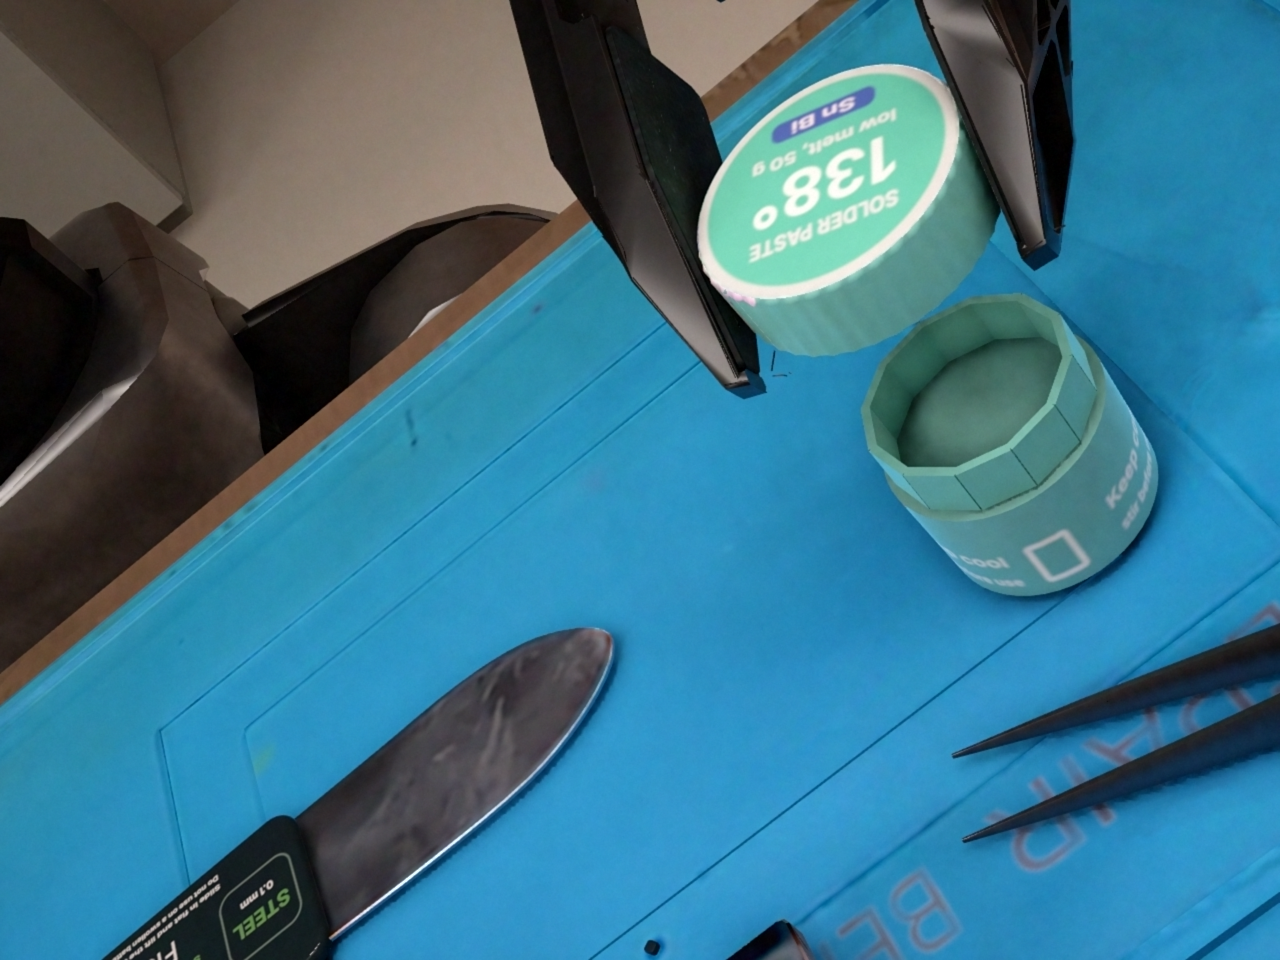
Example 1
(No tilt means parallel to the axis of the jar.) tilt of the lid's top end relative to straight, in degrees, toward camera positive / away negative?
+2°
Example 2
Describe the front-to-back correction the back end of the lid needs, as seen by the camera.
Leaning away from the camera
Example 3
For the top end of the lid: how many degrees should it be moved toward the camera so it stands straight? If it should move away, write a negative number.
-2°
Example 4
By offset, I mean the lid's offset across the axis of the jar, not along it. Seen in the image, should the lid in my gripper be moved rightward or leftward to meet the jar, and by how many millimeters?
Leftward, 1 mm
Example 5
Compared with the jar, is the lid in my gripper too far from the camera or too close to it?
It's too close to the camera.
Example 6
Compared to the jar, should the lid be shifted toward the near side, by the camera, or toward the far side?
Toward the far side, 2 mm.
